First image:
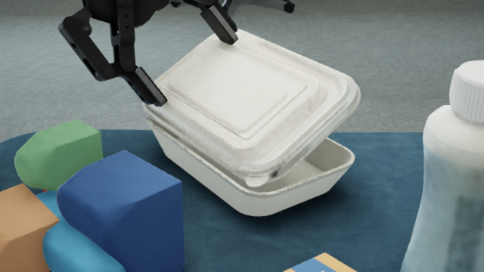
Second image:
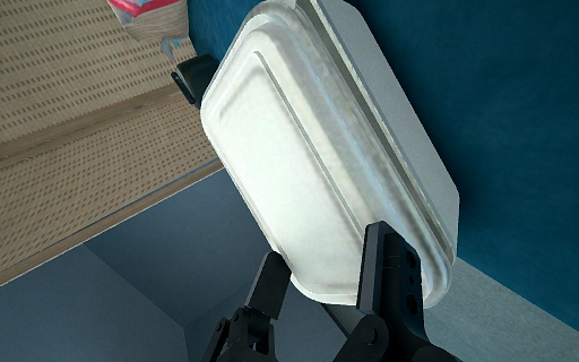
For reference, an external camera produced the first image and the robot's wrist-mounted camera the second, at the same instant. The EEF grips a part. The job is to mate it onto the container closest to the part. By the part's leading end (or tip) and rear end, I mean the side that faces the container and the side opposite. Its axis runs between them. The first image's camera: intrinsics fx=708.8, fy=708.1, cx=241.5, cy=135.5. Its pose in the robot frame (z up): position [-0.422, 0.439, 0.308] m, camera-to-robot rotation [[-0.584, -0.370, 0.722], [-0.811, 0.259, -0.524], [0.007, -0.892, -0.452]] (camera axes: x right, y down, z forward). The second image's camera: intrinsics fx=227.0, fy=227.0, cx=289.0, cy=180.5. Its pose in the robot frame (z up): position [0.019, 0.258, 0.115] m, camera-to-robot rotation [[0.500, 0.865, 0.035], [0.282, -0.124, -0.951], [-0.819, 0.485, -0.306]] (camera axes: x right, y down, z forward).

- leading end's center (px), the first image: (244, 99)
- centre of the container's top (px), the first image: (245, 134)
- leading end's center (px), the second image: (299, 180)
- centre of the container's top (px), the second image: (329, 149)
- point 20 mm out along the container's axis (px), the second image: (306, 162)
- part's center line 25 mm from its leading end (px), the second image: (276, 194)
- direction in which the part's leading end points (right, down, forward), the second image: [0.62, -0.36, 0.70]
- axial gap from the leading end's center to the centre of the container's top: 29.0 mm
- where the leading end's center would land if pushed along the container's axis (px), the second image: (331, 160)
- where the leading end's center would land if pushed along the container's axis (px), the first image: (244, 130)

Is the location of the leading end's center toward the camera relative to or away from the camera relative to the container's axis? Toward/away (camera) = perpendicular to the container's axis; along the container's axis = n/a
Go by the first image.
away

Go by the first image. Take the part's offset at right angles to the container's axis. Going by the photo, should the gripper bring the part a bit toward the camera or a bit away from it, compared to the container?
A bit toward the camera, 9.4 mm.

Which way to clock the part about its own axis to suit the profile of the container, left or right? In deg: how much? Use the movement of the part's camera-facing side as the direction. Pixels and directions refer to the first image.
left, 0.6°

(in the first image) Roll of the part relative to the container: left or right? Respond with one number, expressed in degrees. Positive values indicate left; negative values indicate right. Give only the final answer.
-0.6

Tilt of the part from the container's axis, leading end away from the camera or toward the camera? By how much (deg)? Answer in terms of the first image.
away, 17.7°

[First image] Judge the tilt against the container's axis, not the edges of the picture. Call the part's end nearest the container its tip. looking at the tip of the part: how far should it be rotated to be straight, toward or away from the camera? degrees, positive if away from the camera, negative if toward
-17.7°

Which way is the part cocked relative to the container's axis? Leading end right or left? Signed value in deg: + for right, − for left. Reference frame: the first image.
20.5

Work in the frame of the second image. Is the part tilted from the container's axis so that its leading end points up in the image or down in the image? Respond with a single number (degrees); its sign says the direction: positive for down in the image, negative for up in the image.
0.5
